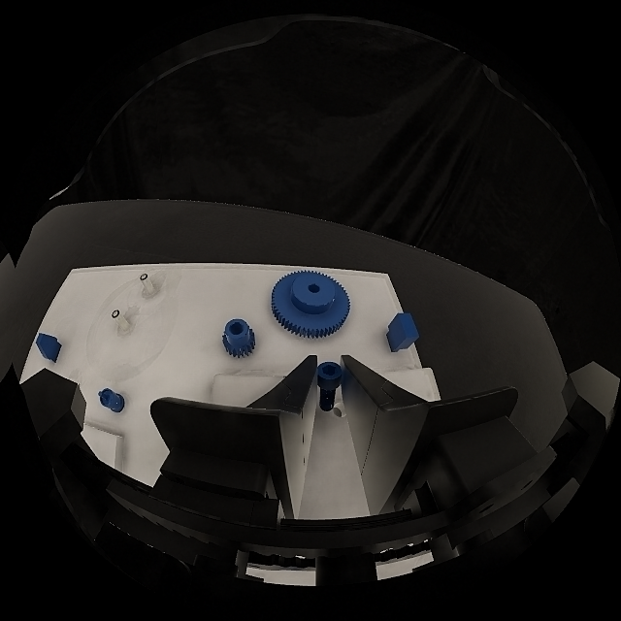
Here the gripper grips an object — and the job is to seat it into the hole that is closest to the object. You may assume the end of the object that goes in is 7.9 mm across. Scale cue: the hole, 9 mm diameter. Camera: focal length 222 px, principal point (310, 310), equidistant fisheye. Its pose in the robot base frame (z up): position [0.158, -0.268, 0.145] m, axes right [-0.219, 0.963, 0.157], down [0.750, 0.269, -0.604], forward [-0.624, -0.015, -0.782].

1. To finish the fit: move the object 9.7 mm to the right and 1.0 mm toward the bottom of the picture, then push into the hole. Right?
No. Swing the object's back end 8° to the right and 24° toward the bottom of the picture, pivoting on its leading end. Then make that move, and guide it straight in.

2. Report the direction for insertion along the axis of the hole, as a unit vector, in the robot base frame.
[0.00, 0.00, -1.00]

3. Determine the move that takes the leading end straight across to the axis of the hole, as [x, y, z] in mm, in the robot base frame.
[-1.2, 9.7, 0.0]

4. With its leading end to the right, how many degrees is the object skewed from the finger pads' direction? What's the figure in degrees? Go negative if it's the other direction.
-1

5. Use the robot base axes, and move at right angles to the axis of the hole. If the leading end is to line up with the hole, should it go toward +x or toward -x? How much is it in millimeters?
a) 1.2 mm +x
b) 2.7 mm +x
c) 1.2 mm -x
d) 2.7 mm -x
c

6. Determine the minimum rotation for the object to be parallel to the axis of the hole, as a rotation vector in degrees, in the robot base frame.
[-14, 22, 0]

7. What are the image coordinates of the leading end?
(326, 405)

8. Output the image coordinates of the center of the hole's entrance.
(340, 409)

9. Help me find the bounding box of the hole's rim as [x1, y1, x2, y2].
[333, 402, 348, 417]

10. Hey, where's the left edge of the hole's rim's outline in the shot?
(333, 409)

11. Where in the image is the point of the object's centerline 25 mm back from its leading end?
(329, 374)

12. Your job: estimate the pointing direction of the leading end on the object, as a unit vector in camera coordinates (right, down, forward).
[0.00, 0.88, 0.47]

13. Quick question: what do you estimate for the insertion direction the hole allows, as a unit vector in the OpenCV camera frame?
[-0.16, 0.60, 0.78]

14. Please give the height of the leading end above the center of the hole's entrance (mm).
5.8 mm

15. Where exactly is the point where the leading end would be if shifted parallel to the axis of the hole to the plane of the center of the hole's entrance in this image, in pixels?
(324, 407)

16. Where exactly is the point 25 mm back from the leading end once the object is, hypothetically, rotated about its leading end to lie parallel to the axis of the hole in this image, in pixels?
(338, 393)

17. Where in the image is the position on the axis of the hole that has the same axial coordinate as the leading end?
(343, 407)
